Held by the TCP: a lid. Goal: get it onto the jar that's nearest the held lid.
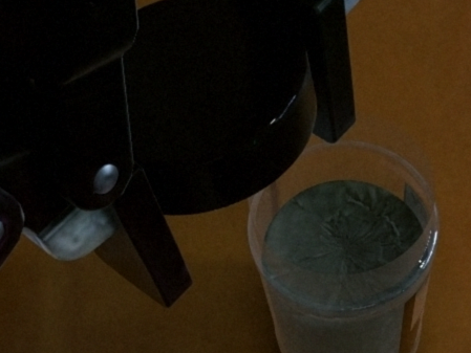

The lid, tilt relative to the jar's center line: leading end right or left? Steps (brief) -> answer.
Leading end at [199, 121]
10 mm back along its center line: [185, 82]
If it were straight, that would be at [189, 90]
The difference has a component of 3.0 px left
At about 5.63 px/mm, that's 3.0 / 5.63 = 0.5 mm
Its upper end leans asin(0.5 / 10) = 3° that way, so its leading end points right
=> right
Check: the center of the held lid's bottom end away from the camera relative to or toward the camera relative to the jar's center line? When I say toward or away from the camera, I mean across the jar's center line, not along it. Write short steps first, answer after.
Leading end at [199, 121], jar at [342, 219]
Gap along the axis ≈ 40.3 mm
Pushed straight on, it lands at [230, 219]
Its miss has a component of 21.2 px away from the camera
Scale that way ≈ 3.87 px/mm
Offset = 21.2 / 3.87 = 5.5 mm
=> away
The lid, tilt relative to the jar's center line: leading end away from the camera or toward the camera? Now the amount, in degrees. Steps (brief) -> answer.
If it were straight, the lid would be seen about 35° from end-on
It's seen about 47° from end-on
Its upper end leans 47 - 35 = 12° away from the camera, so its leading end points toward the camera
=> toward, 12°
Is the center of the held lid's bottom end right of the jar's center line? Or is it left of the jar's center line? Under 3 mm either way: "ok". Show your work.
Leading end at [199, 121], jar at [342, 219]
Gap along the axis ≈ 40.3 mm
Pushed straight on, it lands at [230, 219]
Its miss has a component of 109.6 px left
Scale that way ≈ 4.36 px/mm
Offset = 109.6 / 4.36 = 25.1 mm
=> left
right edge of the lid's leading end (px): [315, 94]
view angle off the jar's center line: 27°
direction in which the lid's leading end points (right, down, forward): [0.18, 0.56, 0.81]
